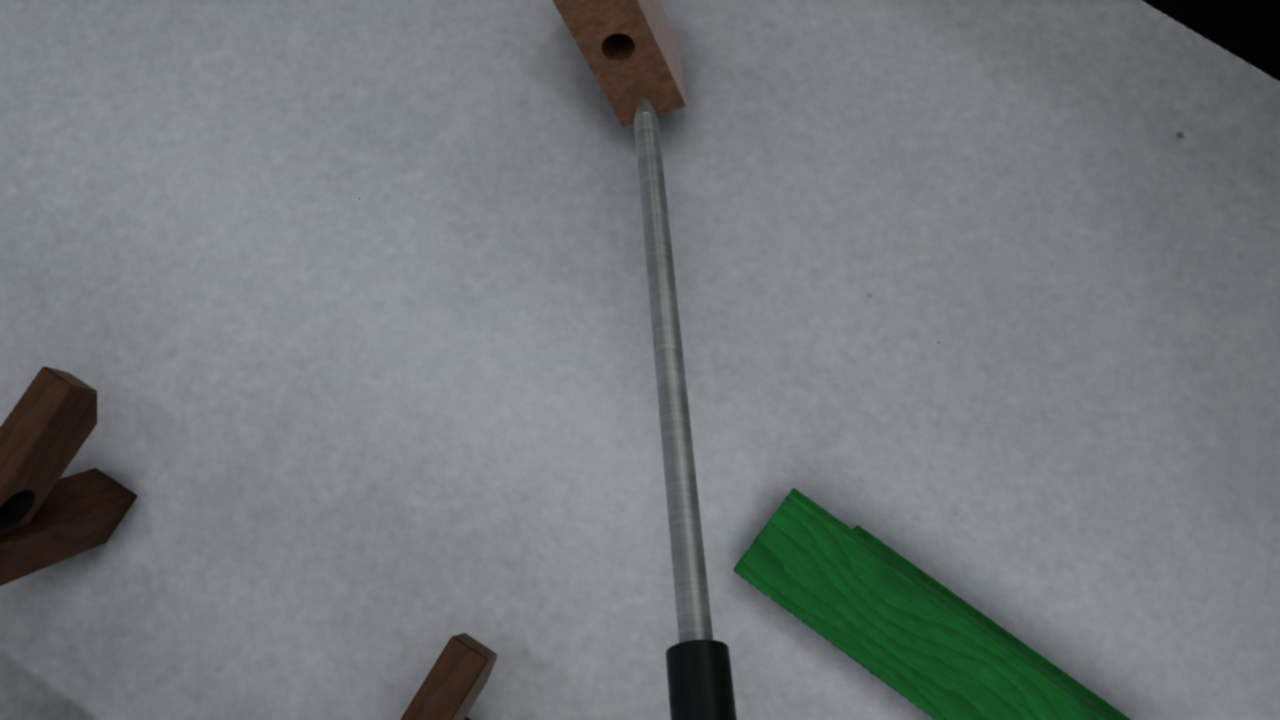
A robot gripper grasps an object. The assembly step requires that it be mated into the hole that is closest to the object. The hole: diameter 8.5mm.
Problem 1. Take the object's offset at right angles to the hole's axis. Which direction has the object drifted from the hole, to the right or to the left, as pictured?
It has drifted to the right.

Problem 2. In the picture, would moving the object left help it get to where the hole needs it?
Yes

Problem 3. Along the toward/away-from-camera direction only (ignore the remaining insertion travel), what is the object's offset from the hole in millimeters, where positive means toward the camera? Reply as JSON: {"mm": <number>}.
{"mm": -3}
